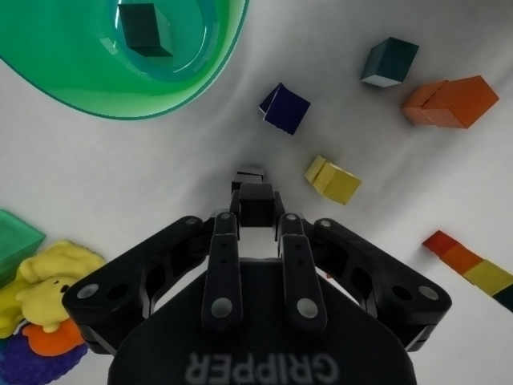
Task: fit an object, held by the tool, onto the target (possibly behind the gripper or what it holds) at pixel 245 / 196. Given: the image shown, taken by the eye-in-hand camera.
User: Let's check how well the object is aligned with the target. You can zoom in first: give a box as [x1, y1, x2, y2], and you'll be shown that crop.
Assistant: [200, 150, 300, 250]
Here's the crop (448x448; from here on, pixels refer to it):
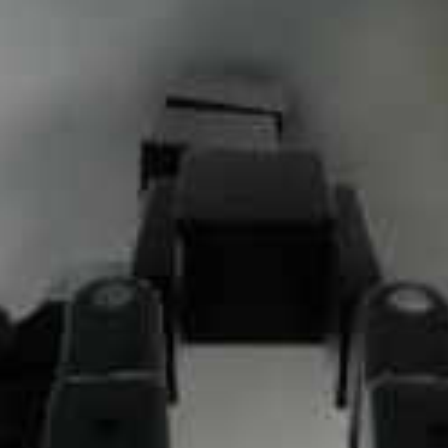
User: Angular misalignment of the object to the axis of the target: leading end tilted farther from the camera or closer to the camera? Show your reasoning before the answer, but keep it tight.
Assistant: If it were straight, the object would be seen about 23° from end-on
It's seen about 30° from end-on
Its tail end leans 30 - 23 = 7° farther from the camera, so its leading end points closer to the camera
So: Closer
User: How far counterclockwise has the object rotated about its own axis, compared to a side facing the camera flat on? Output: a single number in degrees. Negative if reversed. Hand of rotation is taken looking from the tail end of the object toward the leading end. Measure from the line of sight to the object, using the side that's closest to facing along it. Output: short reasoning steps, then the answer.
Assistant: Across its leading end, its midline runs from x=184, y=207 to x=320, y=208
Square to the camera, that would run from x=184, y=209 to x=320, y=205
So it's rolled about 2° clockwise
So: -2
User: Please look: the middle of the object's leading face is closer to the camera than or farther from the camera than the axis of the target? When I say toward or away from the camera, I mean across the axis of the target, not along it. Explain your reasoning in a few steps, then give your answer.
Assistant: Leading end at x=252, y=207, target at x=205, y=209
Gap along the axis ≈ 3.4 mm
Pushed straight on, it lands at x=252, y=201
Its miss has a component of 12.4 px closer to the camera
Scale that way ≈ 4.79 px/mm
Offset = 12.4 / 4.79 = 2.6 mm
So: Closer
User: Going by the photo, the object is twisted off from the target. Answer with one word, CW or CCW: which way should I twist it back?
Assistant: CW
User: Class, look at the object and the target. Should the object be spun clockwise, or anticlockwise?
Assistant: clockwise
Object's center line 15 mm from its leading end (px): x=253, y=250
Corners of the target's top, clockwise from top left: x=140, y=141, x=278, y=152, x=266, y=274, x=135, y=264
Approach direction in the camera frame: [0.00, -0.36, 0.93]
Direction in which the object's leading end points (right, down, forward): [-0.01, -0.48, 0.88]
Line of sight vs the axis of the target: 23 degrees
